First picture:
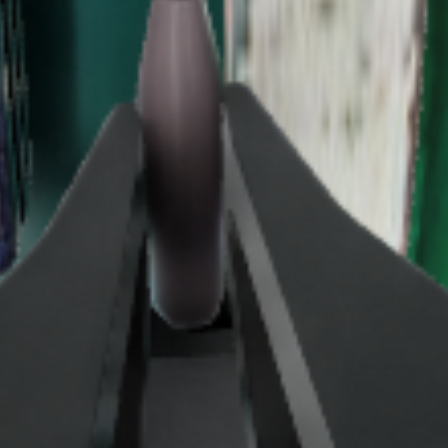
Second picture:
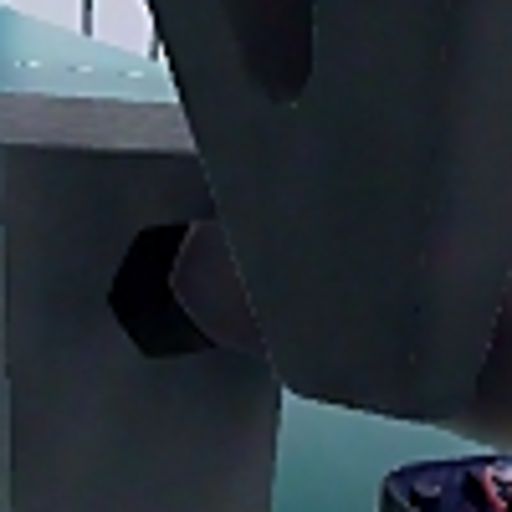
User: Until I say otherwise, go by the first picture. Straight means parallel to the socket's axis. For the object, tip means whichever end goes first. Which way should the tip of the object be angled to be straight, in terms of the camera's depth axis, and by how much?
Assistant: Toward the camera, 10°
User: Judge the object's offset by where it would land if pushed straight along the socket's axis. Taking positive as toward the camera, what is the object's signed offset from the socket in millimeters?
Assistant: +1.9 mm
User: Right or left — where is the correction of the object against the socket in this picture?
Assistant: Right
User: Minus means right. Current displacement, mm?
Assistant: 2.6 mm
